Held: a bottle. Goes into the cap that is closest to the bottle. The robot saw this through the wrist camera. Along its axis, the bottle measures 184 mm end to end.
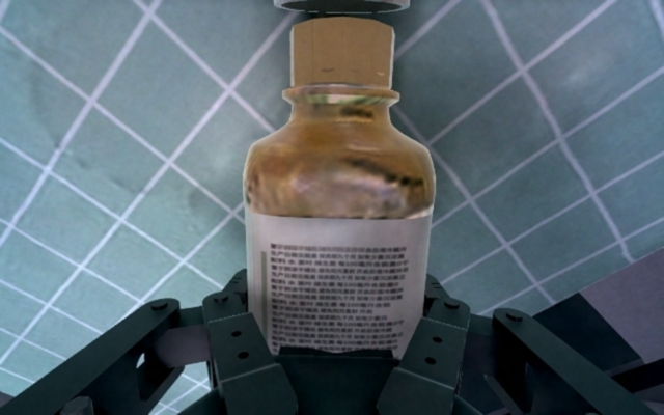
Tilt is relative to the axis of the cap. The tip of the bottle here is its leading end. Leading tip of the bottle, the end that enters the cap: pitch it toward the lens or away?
Toward the lens
